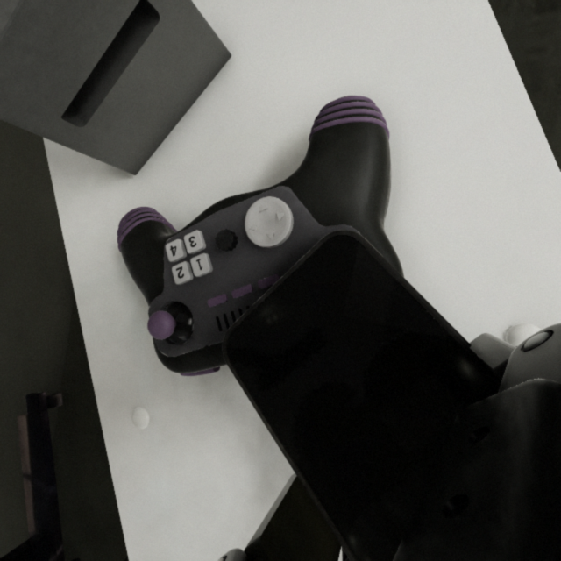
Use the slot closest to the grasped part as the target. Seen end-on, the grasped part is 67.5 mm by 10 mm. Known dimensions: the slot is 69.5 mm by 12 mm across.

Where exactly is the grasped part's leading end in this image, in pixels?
(278, 285)

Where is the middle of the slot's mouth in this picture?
(110, 68)

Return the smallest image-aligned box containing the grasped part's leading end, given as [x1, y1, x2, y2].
[220, 226, 338, 334]

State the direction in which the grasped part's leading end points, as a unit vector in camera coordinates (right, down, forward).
[-0.58, -0.73, 0.36]

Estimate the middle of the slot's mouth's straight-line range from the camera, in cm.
20.4 cm

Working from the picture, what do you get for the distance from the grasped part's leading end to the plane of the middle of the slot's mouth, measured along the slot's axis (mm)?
139.0 mm

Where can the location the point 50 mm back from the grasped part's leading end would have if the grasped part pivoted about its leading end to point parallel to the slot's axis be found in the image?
(368, 399)

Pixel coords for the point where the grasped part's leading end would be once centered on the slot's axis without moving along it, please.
(280, 285)

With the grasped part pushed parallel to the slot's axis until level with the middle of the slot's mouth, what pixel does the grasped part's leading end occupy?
(105, 64)

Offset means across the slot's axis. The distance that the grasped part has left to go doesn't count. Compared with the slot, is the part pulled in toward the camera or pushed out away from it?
Pulled in

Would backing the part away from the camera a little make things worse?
No

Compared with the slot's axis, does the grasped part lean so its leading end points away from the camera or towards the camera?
away

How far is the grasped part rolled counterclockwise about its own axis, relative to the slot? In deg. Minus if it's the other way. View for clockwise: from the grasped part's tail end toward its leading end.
-1

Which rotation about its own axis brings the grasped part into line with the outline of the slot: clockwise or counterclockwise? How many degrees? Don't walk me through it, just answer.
counterclockwise, 1°
